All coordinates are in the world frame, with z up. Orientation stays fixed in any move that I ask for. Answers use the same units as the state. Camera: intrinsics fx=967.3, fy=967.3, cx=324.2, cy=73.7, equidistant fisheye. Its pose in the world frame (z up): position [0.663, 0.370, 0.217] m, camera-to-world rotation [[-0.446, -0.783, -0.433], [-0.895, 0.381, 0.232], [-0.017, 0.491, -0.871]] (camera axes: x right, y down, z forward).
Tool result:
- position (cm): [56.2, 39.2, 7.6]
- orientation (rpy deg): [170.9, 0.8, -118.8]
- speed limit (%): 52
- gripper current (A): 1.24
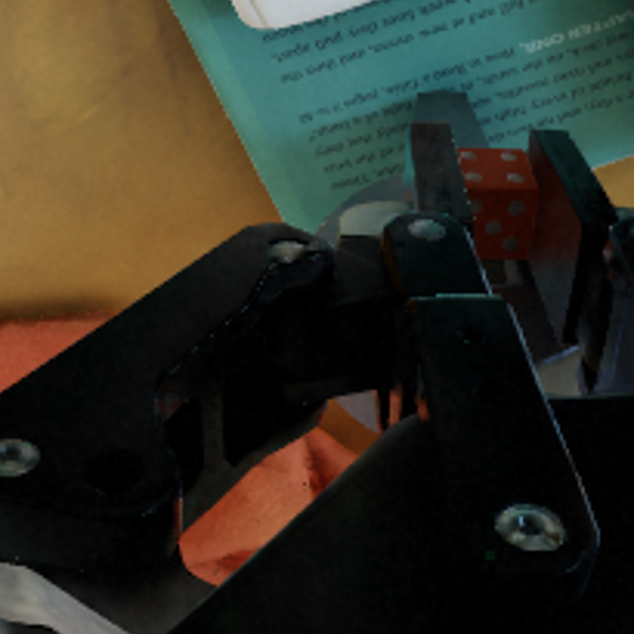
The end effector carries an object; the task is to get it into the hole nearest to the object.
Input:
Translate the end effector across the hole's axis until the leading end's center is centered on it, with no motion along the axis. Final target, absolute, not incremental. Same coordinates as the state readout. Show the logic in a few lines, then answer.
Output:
Now at [56.2, 39.2, 7.6]
Move by [0.1, 0.2, 0.1]
x: 56.2 + 0.1 = 56.3
y: 39.2 + 0.2 = 39.4
z: 7.6 + 0.1 = 7.7
So: [56.3, 39.4, 7.7]

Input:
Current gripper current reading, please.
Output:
1.24 A
